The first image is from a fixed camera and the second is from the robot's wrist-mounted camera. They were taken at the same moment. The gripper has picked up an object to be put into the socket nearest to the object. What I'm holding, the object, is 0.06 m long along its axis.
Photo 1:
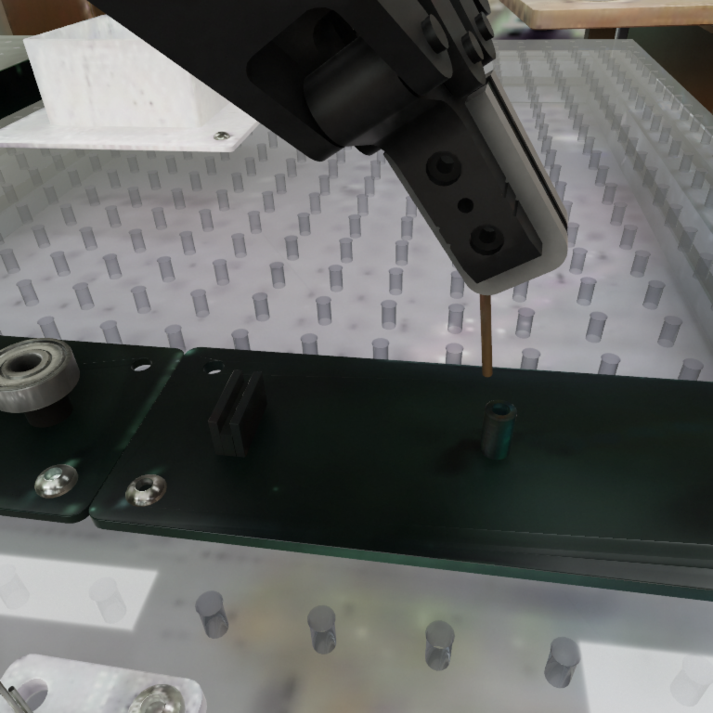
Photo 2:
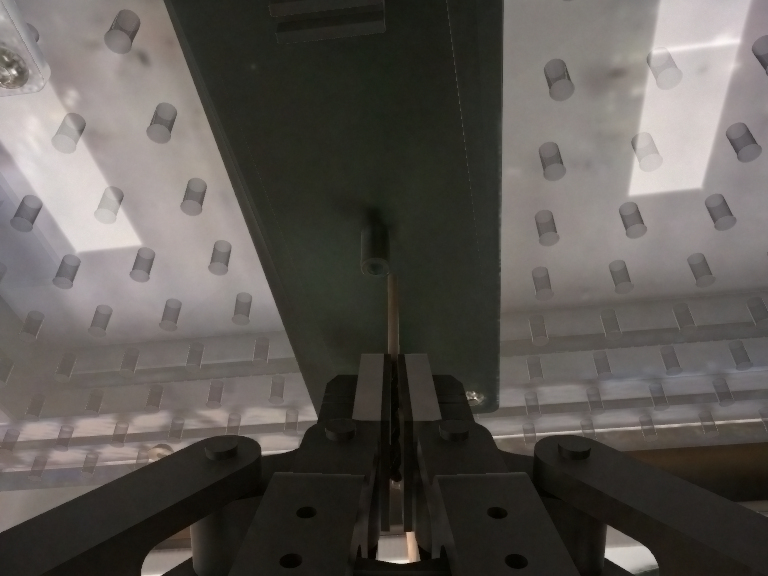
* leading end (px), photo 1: [487, 374]
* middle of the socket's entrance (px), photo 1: [500, 409]
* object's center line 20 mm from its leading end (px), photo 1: [485, 306]
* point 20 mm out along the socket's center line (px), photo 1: [510, 344]
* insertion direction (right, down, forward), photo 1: [0.03, 0.80, 0.60]
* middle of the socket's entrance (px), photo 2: [375, 269]
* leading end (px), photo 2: [392, 276]
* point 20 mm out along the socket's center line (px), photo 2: [375, 327]
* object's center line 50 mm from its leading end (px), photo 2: [395, 438]
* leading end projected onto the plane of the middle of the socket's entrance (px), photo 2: [392, 257]
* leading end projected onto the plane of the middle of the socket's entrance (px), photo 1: [484, 395]
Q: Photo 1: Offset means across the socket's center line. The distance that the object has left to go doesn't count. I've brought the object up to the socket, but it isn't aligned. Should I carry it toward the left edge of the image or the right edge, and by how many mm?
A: The right edge, 4.4 mm
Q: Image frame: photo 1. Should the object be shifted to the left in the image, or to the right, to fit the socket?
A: It should be shifted to the right.
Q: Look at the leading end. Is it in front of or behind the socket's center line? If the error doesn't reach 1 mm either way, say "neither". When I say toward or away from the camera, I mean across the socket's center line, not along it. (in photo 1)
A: behind
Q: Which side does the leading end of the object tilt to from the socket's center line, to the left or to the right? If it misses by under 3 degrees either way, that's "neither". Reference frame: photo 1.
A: right
